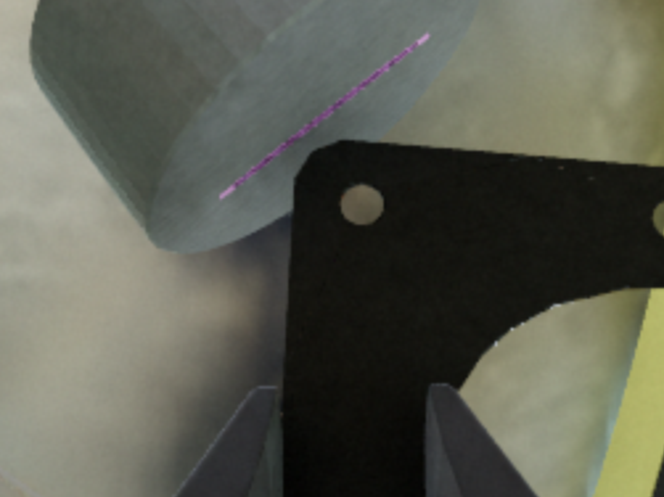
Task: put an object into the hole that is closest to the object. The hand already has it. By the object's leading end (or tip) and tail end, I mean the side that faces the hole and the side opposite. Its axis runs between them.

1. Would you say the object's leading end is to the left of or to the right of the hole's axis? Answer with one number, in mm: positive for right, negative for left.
-5.8
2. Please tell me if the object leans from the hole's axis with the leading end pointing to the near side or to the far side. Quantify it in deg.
Far side, 2°
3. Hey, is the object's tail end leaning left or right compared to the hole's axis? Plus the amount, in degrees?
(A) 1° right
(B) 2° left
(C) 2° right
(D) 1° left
C
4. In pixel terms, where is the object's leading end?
[311, 151]
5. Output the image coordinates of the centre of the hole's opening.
[327, 112]
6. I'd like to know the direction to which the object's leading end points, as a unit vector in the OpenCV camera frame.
[-0.66, -0.69, 0.31]
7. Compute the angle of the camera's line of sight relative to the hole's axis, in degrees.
71°
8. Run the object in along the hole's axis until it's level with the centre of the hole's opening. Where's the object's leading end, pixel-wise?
[299, 137]
